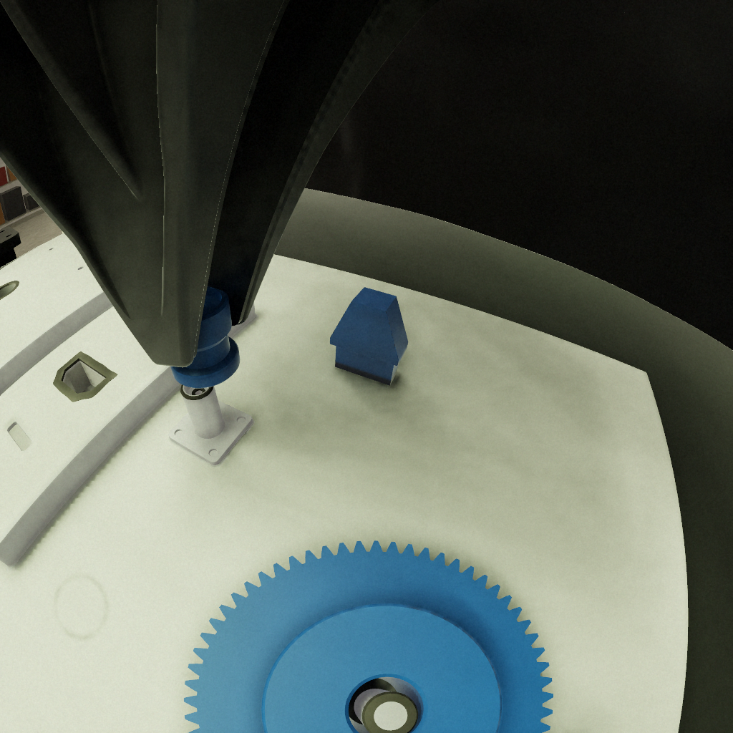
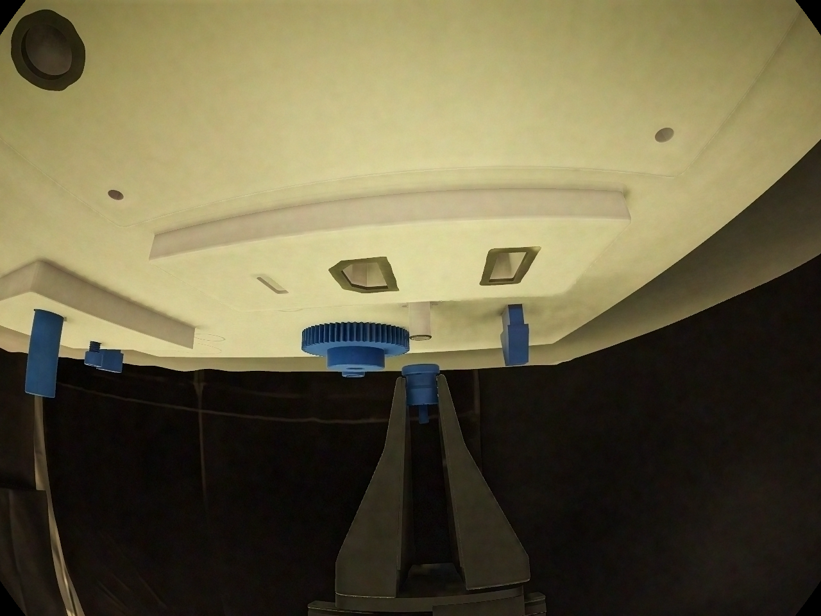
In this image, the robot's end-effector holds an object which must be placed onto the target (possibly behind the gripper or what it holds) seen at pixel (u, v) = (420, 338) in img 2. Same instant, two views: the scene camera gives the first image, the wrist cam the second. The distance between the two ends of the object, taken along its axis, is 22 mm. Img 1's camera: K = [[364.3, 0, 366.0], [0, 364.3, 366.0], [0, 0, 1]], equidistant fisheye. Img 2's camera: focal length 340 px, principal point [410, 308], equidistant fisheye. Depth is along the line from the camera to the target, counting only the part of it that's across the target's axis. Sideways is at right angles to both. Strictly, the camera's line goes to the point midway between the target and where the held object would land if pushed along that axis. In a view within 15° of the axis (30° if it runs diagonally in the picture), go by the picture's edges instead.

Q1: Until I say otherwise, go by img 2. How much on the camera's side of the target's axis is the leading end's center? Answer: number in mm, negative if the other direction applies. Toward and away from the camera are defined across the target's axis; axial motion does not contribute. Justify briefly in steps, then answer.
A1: Img 2: leading end at [420, 366], target at [420, 338]
Img 1: leading end at [206, 365], target at [196, 385]
Let g be the gap along the axis, d the offset away from img 2's camera, and s the offset to the right in img 2
s ≈ -0.5 mm
In img 2 it looks 10.8 mm out along the axis: 0.98 g + 0.2 d = 10.8
In img 1 it looks 3.3 mm out along the axis: 0.75 g - 0.56 d + 0.36 s = 3.3
Solving: g = 9.7 mm, d = 6.7 mm
=> -6.7
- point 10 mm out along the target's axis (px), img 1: [187, 352]
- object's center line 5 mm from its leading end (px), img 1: [201, 346]
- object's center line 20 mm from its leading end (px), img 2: [423, 417]
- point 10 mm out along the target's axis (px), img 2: [421, 364]
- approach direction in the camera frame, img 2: [-0.03, -0.96, 0.28]
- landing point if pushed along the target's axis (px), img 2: [419, 341]
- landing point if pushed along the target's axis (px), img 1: [214, 398]
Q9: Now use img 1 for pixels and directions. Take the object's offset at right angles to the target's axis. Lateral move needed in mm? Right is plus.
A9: -3.4 mm
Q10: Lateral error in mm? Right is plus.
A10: 3.4 mm
